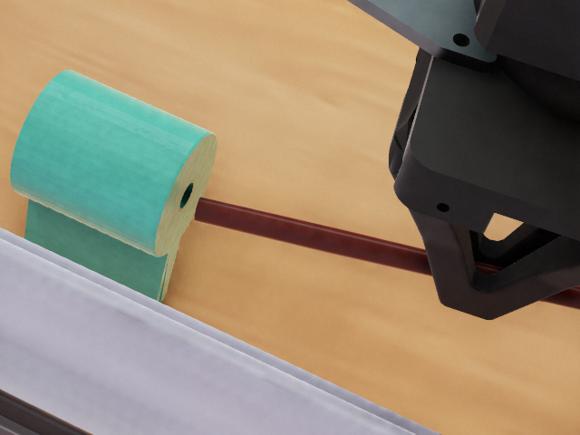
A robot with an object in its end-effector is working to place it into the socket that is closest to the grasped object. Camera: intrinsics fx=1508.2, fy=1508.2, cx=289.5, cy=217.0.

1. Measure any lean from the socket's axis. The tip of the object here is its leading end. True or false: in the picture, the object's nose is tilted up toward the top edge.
False
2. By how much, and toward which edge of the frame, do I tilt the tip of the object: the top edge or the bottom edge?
11° toward the top edge
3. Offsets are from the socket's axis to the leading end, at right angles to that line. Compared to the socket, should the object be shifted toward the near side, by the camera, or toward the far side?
Toward the far side, 3 mm.
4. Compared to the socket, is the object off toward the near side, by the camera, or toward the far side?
Toward the near side, 3 mm.
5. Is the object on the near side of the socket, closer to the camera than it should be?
Yes
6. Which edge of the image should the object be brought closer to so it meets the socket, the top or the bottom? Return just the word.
top
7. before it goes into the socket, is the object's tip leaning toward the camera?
yes
